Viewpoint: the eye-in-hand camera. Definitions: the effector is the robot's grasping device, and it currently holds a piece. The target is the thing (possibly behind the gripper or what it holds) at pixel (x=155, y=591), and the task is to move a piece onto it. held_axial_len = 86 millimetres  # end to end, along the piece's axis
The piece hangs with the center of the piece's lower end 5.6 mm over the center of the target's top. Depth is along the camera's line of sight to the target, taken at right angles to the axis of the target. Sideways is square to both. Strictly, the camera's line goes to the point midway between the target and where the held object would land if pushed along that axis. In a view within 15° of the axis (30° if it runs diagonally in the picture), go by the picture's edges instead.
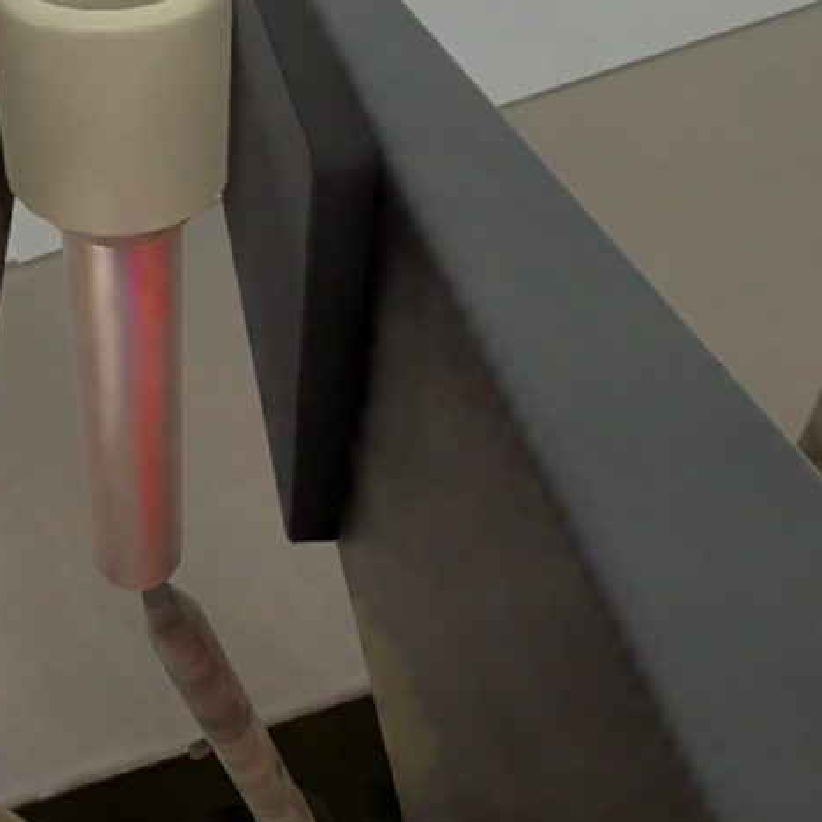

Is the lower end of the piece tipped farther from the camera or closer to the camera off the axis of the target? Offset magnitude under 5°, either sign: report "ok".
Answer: ok

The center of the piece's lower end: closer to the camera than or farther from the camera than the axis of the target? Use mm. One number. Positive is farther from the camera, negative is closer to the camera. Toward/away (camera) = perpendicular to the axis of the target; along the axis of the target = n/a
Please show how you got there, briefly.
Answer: Lower end at (137, 546), target at (155, 591)
Gap along the axis ≈ 5.6 mm
Pushed straight on, it lands at (146, 563)
Its miss has a component of 28.4 px farther from the camera
Scale that way ≈ 7.28 px/mm
Offset = 28.4 / 7.28 = 3.9 mm
So: 3.9

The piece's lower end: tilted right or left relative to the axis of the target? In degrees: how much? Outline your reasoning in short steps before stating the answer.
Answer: Lower end at (137, 546)
50 mm back along its center line: (124, 279)
If it were straight, that would be at (19, 335)
The difference has a component of 119.8 px right
At about 9.87 px/mm, that's 119.8 / 9.87 = 12.1 mm
Its tail end leans asin(12.1 / 50) = 14° that way, so its lower end points left
So: 14° left

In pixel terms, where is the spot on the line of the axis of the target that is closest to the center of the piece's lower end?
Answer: (146, 575)
